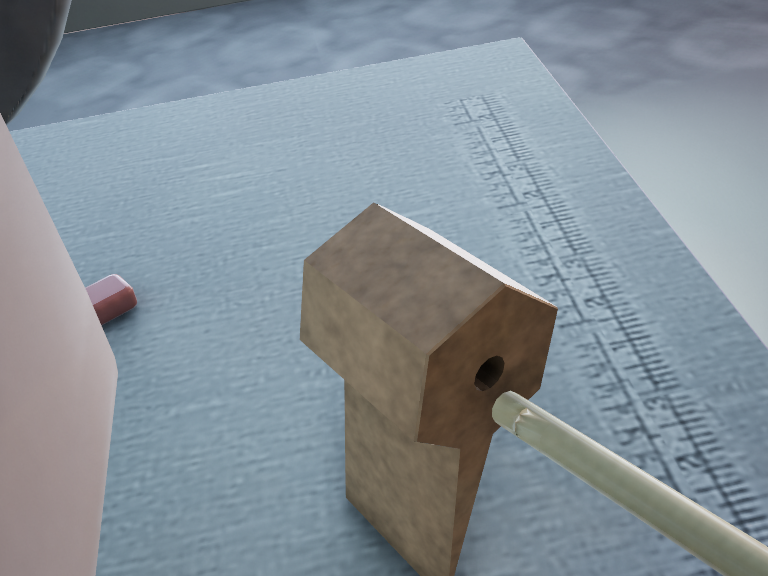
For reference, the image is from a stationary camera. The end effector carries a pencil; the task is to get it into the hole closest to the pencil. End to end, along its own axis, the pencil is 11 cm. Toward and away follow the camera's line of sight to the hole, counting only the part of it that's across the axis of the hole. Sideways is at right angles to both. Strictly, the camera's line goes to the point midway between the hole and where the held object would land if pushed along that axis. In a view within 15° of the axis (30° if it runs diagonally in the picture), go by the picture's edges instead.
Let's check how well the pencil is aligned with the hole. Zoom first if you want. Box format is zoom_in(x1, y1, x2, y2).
zoom_in(360, 280, 590, 510)
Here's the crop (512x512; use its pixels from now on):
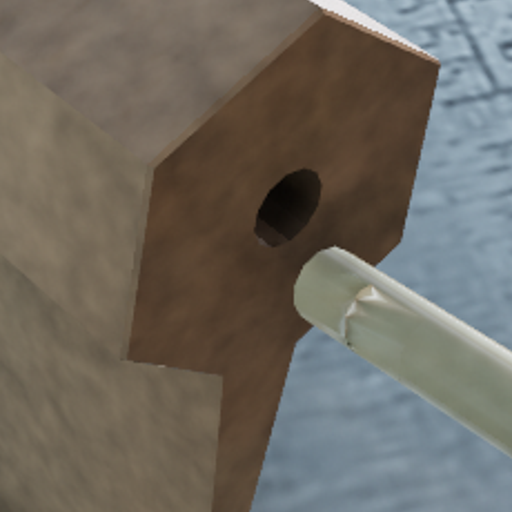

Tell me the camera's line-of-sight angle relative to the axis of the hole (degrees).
57

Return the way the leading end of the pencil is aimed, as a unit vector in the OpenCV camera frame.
[-0.54, -0.31, 0.79]

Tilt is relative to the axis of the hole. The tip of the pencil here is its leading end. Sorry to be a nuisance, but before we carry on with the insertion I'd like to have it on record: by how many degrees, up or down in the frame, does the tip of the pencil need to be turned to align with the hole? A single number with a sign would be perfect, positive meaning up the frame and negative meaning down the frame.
+4°

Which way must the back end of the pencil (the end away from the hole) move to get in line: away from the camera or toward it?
Away from the camera

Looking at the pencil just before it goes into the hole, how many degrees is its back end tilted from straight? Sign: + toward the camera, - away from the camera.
+10°

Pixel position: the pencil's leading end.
(324, 283)

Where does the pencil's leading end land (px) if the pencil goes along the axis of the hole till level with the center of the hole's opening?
(263, 237)

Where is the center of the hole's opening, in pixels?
(288, 208)

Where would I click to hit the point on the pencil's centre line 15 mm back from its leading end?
(434, 354)
